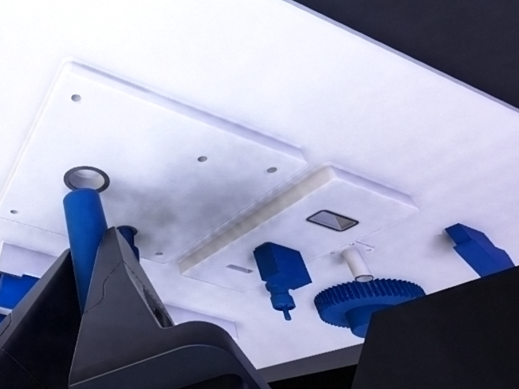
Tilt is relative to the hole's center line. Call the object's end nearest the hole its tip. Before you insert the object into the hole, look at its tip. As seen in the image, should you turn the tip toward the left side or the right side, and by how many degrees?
The right side, 14 degrees

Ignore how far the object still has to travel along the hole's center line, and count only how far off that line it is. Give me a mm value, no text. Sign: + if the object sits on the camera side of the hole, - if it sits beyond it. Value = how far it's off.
7.0

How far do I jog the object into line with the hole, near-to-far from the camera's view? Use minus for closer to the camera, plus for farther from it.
+7.0 mm

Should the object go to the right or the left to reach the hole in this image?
The right
